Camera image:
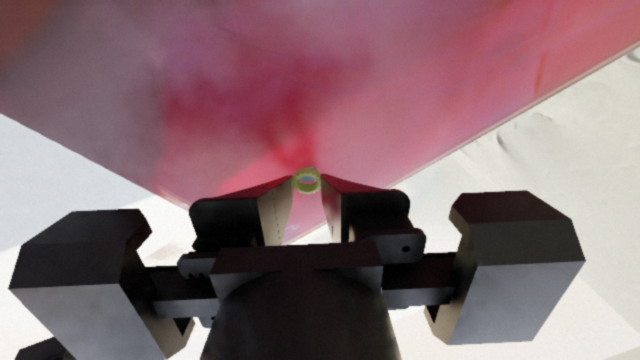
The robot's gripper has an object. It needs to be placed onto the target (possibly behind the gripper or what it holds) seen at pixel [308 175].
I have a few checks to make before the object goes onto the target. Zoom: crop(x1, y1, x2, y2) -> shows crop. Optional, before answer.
crop(260, 120, 360, 220)
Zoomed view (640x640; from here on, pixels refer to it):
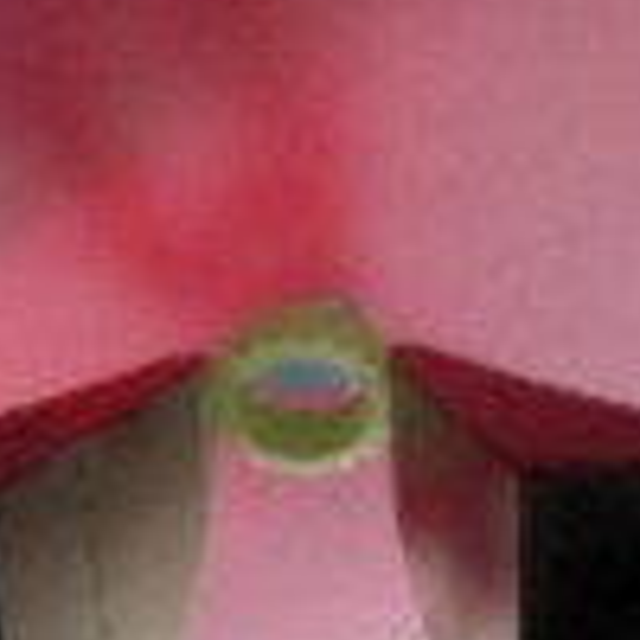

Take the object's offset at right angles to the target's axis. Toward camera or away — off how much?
2 mm toward the camera.

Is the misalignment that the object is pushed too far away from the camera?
No

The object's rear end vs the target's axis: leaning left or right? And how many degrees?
13 deg left
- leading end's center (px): [304, 369]
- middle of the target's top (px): [311, 354]
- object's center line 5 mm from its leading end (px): [303, 399]
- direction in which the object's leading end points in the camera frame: [-0.02, -0.67, 0.75]
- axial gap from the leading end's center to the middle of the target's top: 0.4 cm
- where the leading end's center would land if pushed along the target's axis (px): [296, 346]
